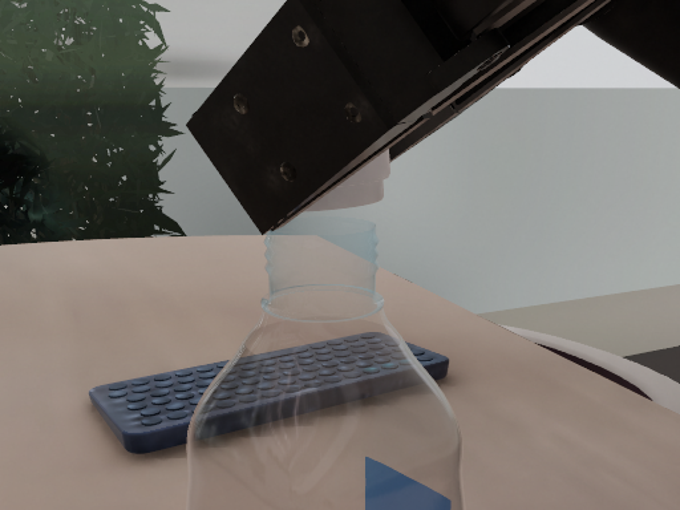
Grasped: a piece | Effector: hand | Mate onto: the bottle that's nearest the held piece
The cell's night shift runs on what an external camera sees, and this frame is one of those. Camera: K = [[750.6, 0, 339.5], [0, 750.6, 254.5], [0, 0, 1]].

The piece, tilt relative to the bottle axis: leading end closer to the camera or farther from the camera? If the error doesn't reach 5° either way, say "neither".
neither

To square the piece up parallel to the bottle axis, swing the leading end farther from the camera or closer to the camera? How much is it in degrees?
1.2° farther

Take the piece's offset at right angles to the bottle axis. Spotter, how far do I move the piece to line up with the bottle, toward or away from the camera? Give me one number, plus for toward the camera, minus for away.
-9.5 mm

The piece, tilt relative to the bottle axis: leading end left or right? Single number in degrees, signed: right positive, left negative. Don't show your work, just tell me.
3.3

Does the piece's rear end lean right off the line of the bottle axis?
No
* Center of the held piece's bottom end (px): (317, 202)
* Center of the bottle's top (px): (321, 234)
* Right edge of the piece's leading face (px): (383, 197)
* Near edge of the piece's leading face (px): (316, 211)
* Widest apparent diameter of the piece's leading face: 134 px
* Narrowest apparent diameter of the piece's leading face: 16 px
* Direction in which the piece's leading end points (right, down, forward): [0.06, 0.98, 0.19]
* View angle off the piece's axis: 83.1°

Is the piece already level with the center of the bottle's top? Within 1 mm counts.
No
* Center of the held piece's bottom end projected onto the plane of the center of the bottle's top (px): (317, 242)
